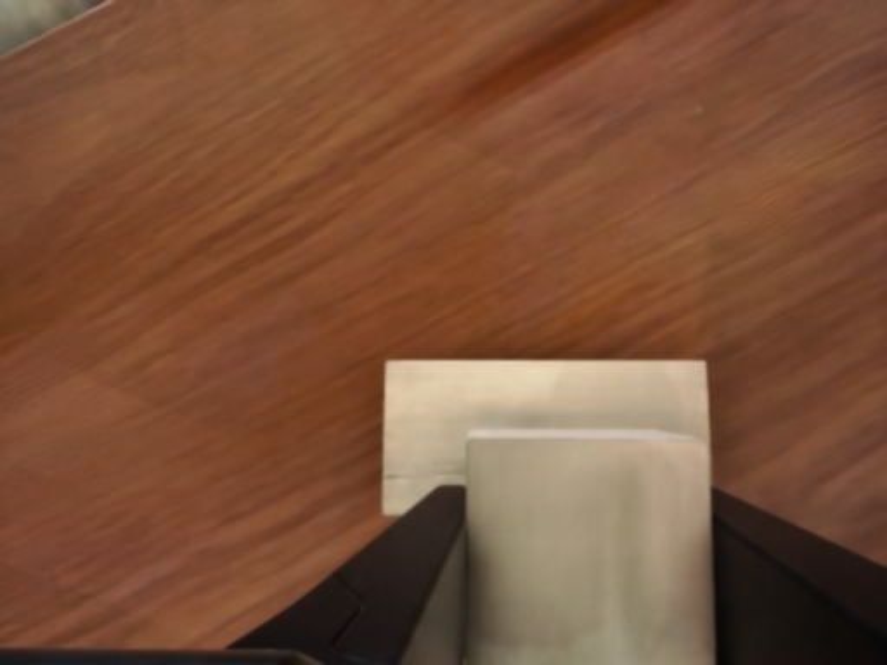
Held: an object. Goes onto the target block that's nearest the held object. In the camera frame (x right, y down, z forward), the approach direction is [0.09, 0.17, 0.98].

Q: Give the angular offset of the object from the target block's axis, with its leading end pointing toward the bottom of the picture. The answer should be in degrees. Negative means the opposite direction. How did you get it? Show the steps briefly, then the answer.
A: Leading end at x=562, y=523
20 mm back along its center line: x=579, y=547
If it were straight, that would be at x=572, y=534
The difference has a component of 13.7 px toward the bottom of the picture
At about 7.92 px/mm, that's 13.7 / 7.92 = 1.7 mm
Its back end leans asin(1.7 / 20) = 5° that way, so its leading end points toward the top of the picture
Answer: -5
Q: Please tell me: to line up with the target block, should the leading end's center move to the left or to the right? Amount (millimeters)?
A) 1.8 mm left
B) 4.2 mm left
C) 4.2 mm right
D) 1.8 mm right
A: A
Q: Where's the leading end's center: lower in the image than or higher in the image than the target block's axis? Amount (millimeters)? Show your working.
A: Leading end at x=562, y=523, target block at x=543, y=437
Gap along the axis ≈ 20.5 mm
Pushed straight on, it lands at x=555, y=515
Its miss has a component of 78.1 px toward the bottom of the picture
Scale that way ≈ 5.53 px/mm
Offset = 78.1 / 5.53 = 14.1 mm
Answer: lower, 14.1 mm
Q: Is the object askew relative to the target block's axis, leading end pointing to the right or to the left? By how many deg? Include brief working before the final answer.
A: Leading end at x=562, y=523
20 mm back along its center line: x=579, y=547
If it were straight, that would be at x=572, y=534
The difference has a component of 6.3 px to the right
At about 7.76 px/mm, that's 6.3 / 7.76 = 0.8 mm
Its back end leans asin(0.8 / 20) = 2° that way, so its leading end points to the left
Answer: left, 2°
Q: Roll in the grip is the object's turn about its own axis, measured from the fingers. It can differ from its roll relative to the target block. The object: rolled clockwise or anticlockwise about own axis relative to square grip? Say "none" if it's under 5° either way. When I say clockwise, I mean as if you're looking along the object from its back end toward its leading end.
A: none
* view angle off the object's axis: 11°
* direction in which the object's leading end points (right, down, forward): [0.05, 0.09, 0.99]
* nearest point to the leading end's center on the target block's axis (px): x=549, y=432
